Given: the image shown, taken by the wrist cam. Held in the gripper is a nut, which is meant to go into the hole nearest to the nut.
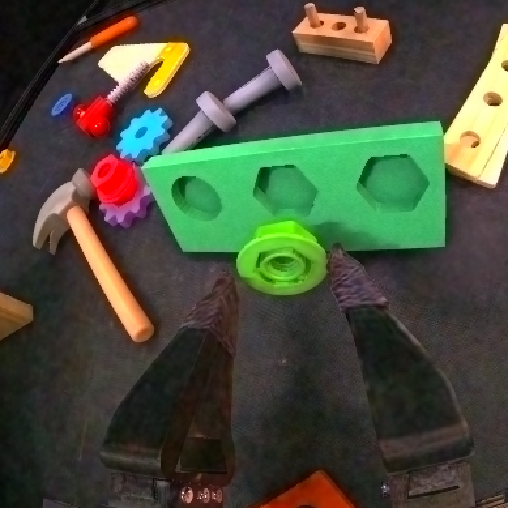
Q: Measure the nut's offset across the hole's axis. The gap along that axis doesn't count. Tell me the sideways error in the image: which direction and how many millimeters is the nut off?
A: Right, 7.8 mm
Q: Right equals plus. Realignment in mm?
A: -7.8 mm
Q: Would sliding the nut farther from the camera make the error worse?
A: Yes
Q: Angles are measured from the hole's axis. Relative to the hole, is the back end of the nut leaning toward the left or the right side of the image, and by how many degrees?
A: Toward the right side, 14 degrees
